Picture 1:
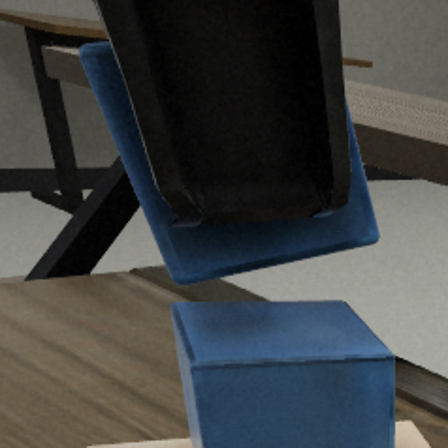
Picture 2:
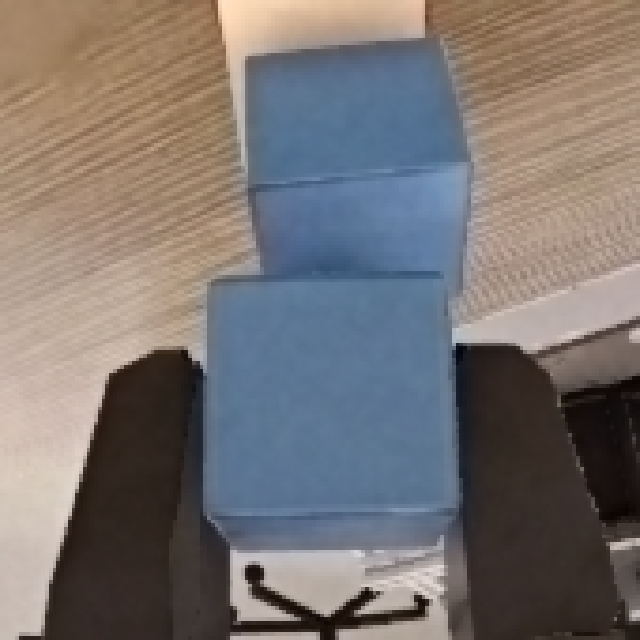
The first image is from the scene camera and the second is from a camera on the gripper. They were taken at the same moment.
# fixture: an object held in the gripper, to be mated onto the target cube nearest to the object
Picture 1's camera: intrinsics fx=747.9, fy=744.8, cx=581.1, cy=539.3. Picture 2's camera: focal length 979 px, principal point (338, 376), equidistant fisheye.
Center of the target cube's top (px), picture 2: (363, 247)
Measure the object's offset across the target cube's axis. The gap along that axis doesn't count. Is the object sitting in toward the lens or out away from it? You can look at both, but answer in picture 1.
out
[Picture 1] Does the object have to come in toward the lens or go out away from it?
in
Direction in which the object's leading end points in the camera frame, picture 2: [-0.02, -0.95, 0.30]
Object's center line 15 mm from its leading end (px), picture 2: (330, 426)
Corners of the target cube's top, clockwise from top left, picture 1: (167, 300), (348, 298), (397, 354), (188, 364)
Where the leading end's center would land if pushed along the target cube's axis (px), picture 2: (322, 250)
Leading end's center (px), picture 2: (328, 316)
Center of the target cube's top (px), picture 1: (279, 326)
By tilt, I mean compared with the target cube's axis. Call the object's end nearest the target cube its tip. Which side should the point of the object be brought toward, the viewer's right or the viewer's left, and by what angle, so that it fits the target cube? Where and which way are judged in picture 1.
The viewer's left, 14°
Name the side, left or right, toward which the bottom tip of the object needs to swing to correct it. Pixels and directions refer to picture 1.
left
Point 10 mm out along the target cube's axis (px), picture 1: (274, 264)
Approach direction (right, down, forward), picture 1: [-0.14, 0.83, 0.54]
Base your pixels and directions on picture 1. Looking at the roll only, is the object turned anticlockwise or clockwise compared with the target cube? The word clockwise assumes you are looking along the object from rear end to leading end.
Clockwise
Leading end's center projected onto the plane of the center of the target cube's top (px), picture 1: (274, 315)
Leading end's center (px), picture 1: (269, 247)
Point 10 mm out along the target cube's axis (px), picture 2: (370, 306)
